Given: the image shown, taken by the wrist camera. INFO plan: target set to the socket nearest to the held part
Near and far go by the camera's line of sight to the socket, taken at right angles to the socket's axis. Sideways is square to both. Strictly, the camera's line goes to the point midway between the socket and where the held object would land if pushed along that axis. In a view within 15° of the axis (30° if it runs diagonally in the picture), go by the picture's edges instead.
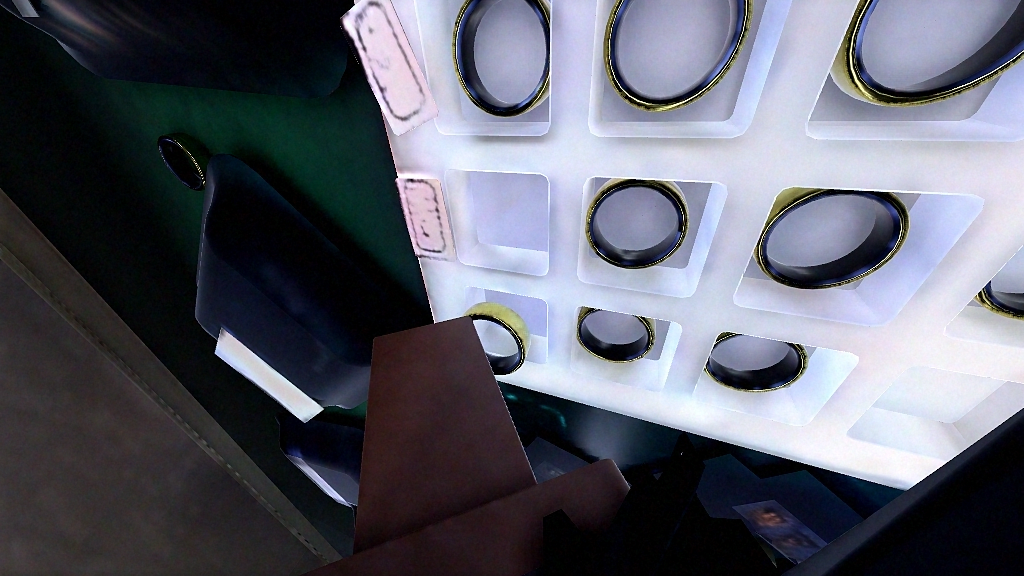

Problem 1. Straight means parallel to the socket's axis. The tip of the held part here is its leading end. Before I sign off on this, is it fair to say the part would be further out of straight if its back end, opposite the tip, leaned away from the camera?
No

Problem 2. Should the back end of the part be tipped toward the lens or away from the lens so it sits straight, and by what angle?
Away from the lens, 6°

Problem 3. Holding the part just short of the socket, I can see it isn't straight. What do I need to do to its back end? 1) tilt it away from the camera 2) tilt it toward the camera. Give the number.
1

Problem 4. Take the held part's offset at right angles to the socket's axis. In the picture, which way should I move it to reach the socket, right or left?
right
